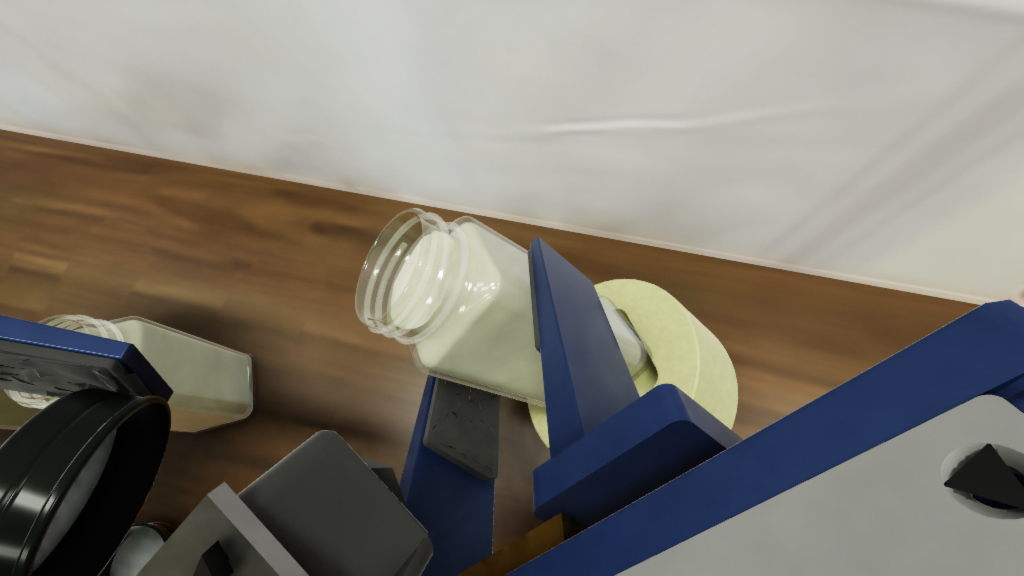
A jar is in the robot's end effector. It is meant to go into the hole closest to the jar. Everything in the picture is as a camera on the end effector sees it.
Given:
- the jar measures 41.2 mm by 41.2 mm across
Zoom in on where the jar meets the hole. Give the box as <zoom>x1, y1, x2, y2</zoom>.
<zoom>320, 126, 770, 576</zoom>
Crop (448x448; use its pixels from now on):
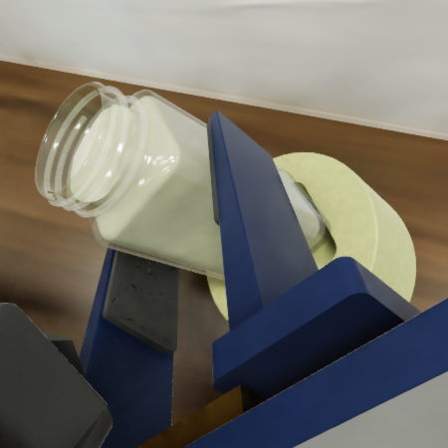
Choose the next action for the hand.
Swing the jar's tail end 4.3° up in the image, pivoting on its leading end. Turn it 8.3° clockwise, as seen from its tail end. Move the jar 2.5 mm down in the image. Then slide it straight in.
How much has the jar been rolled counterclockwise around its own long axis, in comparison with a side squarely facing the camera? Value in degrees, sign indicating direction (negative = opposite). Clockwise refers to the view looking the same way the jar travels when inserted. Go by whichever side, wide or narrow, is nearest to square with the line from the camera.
-27.7
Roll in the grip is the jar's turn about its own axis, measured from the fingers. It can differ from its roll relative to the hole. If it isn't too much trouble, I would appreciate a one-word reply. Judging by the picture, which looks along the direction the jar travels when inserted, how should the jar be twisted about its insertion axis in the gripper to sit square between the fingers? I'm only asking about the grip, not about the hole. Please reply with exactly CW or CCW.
CW
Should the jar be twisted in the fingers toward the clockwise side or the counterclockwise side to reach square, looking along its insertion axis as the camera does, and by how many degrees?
the clockwise side, 7.0 degrees
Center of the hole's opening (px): (279, 239)
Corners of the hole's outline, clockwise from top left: (229, 226), (299, 176), (342, 254), (257, 306)
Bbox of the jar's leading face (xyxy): [222, 164, 337, 299]
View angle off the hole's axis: 37.1°
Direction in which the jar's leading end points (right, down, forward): [0.70, 0.35, 0.62]
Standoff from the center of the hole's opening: 6.9 mm
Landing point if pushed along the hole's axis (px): (282, 234)
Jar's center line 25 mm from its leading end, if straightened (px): (238, 208)
